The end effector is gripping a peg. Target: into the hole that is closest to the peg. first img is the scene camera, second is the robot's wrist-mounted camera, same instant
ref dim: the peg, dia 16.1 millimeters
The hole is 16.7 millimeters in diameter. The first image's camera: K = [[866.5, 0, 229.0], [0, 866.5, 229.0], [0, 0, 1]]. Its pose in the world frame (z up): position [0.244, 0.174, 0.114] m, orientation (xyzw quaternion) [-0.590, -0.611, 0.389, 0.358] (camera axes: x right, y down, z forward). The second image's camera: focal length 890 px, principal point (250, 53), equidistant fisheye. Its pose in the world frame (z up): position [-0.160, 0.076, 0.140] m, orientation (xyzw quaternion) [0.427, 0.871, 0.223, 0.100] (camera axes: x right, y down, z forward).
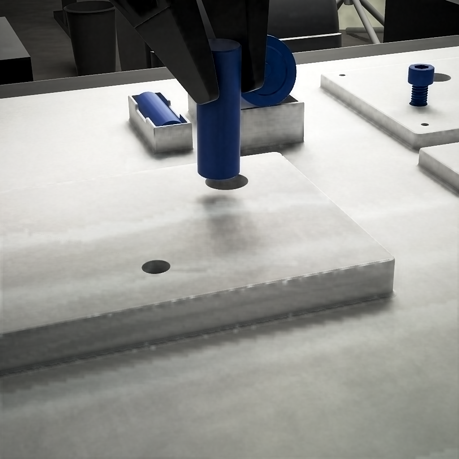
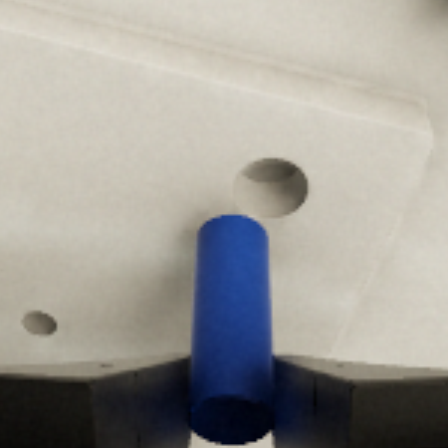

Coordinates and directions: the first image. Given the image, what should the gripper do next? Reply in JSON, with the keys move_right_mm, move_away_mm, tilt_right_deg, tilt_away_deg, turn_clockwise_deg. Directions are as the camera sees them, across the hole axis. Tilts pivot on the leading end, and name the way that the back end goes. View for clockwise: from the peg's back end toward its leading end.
{"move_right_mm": 3.0, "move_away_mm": 11.0, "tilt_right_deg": -1, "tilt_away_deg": 2, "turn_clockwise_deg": 0}
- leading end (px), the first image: (218, 171)
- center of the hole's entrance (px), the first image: (226, 181)
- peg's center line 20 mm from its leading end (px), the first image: (218, 122)
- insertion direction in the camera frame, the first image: [0.02, 0.90, 0.44]
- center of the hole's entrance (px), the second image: (270, 189)
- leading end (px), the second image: (232, 240)
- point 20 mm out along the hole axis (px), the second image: (273, 248)
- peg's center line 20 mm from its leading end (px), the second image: (231, 306)
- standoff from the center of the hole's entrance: 8.5 mm
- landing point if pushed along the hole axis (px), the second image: (232, 215)
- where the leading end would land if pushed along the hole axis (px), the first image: (219, 192)

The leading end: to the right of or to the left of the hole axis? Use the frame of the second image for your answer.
left

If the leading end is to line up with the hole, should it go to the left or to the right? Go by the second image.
right
